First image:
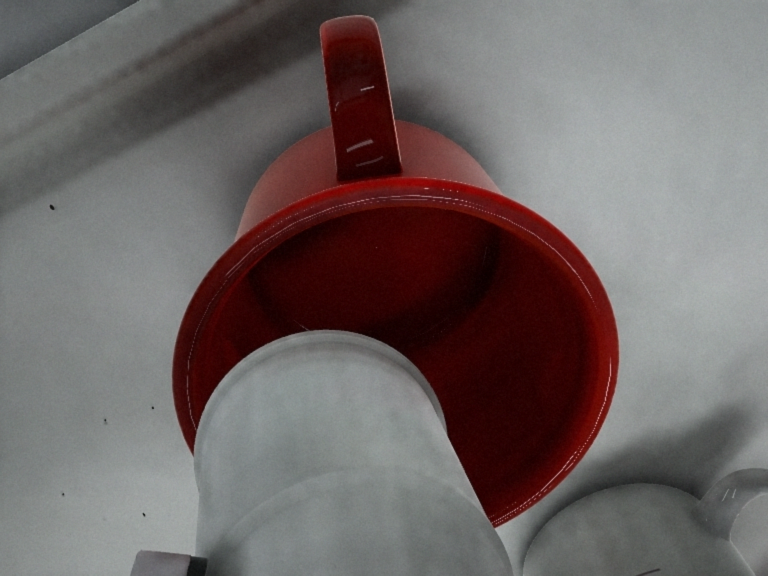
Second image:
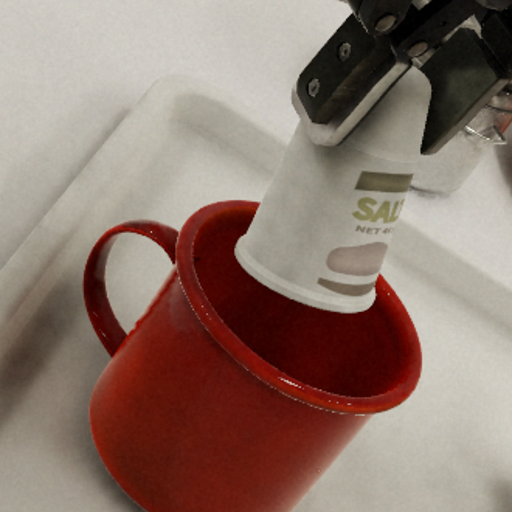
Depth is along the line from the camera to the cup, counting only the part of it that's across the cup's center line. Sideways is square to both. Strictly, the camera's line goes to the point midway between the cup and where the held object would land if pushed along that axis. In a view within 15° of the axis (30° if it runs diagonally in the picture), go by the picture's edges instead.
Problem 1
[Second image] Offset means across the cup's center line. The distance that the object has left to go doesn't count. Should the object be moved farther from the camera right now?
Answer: Yes
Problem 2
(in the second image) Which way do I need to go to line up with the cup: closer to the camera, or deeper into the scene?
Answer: Deeper into the scene.
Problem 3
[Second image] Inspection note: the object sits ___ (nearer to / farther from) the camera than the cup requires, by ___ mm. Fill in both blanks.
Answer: Nearer to, 15.1 mm
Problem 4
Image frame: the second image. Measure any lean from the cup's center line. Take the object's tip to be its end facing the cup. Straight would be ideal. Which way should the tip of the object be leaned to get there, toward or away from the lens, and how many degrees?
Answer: Away from the lens, 10°
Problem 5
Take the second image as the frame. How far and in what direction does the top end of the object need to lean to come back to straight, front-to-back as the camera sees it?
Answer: 10° toward the camera
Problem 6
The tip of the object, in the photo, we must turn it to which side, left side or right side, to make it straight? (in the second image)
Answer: left
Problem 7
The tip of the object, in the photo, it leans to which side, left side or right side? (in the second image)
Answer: right
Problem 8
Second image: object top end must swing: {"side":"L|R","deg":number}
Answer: {"side":"R","deg":13}
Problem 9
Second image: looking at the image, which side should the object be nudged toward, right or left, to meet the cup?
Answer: right
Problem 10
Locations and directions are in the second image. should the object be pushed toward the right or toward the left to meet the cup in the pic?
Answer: toward the right
